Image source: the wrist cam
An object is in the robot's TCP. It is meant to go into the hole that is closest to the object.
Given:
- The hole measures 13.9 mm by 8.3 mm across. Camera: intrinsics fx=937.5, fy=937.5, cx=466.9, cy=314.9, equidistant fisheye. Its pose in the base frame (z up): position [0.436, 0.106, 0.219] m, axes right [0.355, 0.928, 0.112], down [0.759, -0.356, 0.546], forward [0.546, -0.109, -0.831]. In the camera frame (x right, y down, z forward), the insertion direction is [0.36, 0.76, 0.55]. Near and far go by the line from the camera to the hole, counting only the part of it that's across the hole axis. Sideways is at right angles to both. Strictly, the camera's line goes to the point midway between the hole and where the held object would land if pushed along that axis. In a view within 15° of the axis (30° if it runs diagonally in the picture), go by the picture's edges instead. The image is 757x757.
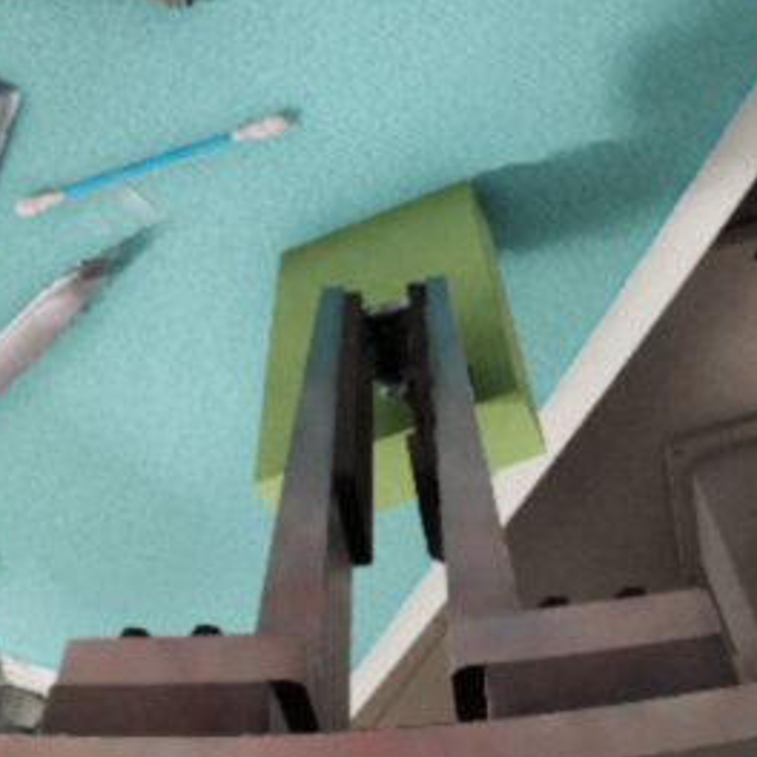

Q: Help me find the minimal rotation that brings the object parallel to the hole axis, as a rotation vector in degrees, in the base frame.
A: [0, 0, 10]
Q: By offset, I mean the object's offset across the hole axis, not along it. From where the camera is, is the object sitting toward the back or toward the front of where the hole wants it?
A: back
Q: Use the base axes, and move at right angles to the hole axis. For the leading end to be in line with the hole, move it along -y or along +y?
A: +y
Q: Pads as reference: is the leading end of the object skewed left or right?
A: right
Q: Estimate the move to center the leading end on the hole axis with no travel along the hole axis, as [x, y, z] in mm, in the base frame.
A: [0.0, 6.1, 1.9]
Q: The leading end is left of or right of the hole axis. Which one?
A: left
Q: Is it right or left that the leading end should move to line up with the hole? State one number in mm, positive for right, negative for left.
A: 5.5
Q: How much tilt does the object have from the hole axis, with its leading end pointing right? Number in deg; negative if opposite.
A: -9.7
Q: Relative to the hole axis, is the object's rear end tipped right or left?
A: right
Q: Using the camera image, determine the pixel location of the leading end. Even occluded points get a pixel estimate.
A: (401, 390)
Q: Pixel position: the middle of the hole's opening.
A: (436, 391)
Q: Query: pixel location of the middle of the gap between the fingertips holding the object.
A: (389, 332)
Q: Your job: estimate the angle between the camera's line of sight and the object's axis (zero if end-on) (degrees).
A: 52.8
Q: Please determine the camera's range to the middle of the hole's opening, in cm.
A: 17.0 cm
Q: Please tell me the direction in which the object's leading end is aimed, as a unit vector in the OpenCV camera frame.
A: [0.19, 0.81, 0.56]
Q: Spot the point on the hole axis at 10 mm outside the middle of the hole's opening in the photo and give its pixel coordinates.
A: (415, 350)
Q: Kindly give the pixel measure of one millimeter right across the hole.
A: 5.5
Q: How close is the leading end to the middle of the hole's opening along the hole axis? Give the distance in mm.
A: 1.5 mm
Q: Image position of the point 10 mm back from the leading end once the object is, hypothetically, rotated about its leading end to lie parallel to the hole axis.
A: (379, 350)
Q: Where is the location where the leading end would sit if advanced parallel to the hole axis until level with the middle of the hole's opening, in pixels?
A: (404, 396)
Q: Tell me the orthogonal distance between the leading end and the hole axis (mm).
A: 6.4
